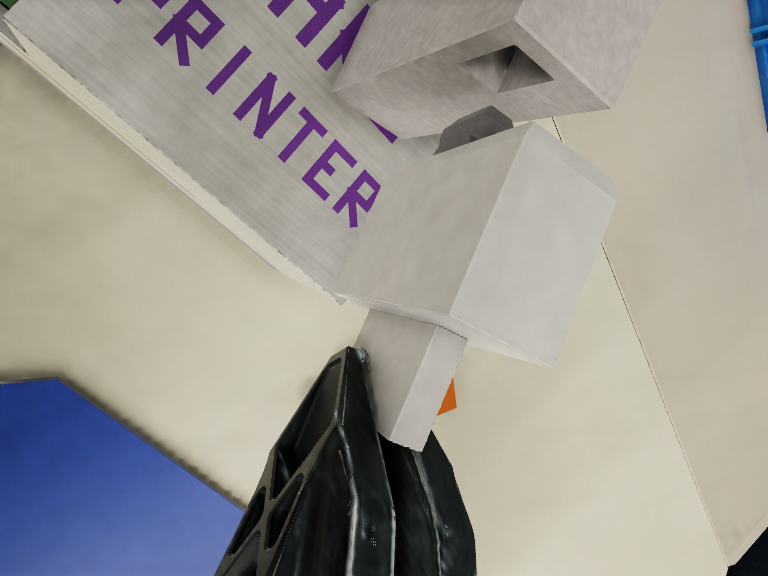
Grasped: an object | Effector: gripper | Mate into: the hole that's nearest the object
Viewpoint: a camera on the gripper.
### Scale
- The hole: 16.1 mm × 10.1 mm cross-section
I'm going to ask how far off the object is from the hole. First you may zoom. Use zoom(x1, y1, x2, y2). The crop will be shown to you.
zoom(320, 50, 690, 420)
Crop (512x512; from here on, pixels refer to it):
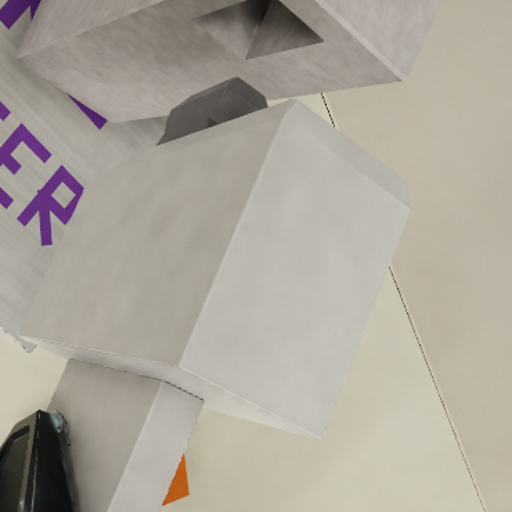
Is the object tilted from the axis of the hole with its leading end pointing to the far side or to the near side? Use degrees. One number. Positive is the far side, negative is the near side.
5
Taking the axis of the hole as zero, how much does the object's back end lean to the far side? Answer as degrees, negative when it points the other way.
-5
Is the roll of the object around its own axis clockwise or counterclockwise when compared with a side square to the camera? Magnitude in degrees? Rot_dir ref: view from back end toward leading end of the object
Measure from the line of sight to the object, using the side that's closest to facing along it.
26° clockwise
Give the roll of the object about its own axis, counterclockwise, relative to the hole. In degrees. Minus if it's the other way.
6
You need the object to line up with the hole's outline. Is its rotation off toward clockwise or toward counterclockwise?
It's off toward counterclockwise.
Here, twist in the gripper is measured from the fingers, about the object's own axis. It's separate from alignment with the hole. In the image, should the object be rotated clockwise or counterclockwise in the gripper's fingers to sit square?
clockwise
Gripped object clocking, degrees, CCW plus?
+7°
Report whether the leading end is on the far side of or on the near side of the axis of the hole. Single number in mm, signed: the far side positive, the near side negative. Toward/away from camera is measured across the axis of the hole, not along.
6
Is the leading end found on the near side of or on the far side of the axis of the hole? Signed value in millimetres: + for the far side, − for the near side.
6
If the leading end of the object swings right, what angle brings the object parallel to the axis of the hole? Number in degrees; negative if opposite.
1
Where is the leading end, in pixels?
(227, 95)
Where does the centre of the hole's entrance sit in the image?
(255, 29)
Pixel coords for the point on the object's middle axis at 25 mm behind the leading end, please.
(156, 259)
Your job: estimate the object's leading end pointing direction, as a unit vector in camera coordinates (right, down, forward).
[0.40, -0.91, 0.12]
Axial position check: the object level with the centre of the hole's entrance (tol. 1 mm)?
No
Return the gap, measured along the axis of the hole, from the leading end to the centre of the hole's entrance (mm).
7
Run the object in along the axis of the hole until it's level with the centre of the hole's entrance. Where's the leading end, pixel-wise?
(248, 49)
